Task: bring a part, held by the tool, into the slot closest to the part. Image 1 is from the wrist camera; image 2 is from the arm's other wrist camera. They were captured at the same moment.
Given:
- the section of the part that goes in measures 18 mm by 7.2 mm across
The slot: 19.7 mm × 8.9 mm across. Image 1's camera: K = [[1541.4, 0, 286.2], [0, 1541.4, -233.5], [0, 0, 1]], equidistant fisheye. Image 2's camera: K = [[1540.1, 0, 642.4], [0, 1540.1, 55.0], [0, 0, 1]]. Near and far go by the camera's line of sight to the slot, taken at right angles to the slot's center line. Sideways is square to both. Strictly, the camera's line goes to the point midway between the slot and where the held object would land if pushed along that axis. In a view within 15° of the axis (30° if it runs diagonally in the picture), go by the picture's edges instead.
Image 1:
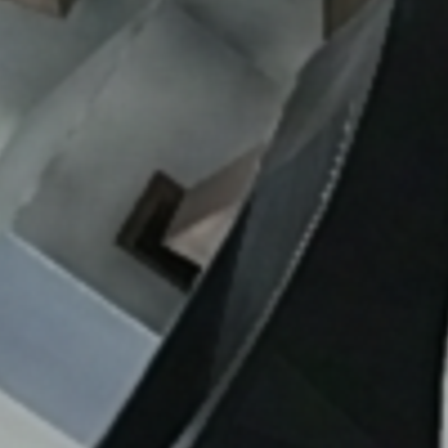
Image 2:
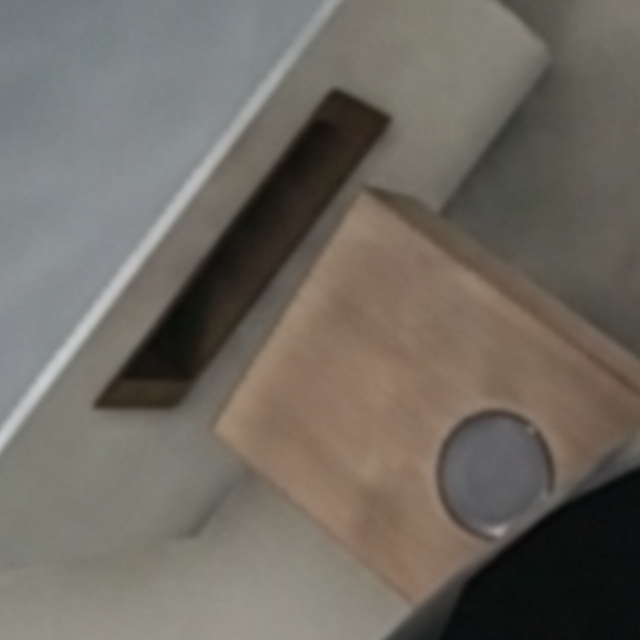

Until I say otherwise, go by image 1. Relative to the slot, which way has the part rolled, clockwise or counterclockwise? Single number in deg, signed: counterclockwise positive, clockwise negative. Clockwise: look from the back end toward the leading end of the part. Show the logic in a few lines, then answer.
Across its leading end, its midline runs from (173,215) to (309,292)
Matched to the slot, that would run from (177,210) to (306,298)
So it's rolled about 5° counterclockwise
=> +5
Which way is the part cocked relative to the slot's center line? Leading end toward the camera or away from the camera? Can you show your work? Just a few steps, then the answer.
If it were straight, the part would be seen about 30° from end-on
It's seen about 25° from end-on
Its back end leans 30 - 25 = 5° toward the camera, so its leading end points away from the camera
=> Away
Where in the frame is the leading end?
(242,255)
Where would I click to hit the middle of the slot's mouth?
(219,265)
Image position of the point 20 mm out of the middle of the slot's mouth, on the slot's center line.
(304,221)
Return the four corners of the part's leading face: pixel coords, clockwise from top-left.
(187,188), (321,265), (297,320), (160,243)
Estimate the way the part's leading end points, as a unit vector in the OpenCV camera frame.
[-0.40, 0.46, 0.79]
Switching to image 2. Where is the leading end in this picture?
(311,308)
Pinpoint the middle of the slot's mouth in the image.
(251,254)
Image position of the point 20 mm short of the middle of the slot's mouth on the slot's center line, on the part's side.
(488,451)
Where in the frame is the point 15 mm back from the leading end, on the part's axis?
(493,449)
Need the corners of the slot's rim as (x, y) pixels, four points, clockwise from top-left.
(317,117), (369,141), (189,381), (120,379)
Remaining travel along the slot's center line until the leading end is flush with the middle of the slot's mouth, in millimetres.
5.5 mm
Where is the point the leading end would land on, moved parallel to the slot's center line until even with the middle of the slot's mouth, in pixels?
(249,256)
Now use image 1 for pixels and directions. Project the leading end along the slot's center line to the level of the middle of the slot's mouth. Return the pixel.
(220,266)
